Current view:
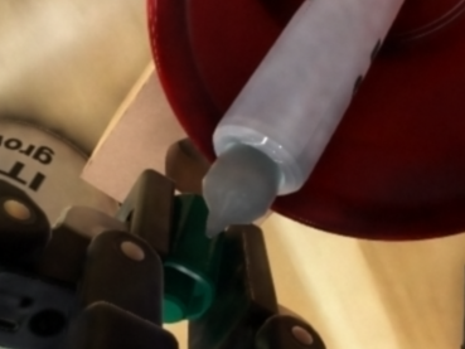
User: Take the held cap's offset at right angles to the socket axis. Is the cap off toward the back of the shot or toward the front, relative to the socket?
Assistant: Toward the front
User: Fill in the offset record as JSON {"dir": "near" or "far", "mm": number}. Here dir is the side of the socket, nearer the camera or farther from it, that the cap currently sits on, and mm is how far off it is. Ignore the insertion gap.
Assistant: {"dir": "near", "mm": 7.7}
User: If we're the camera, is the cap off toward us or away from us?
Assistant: toward us
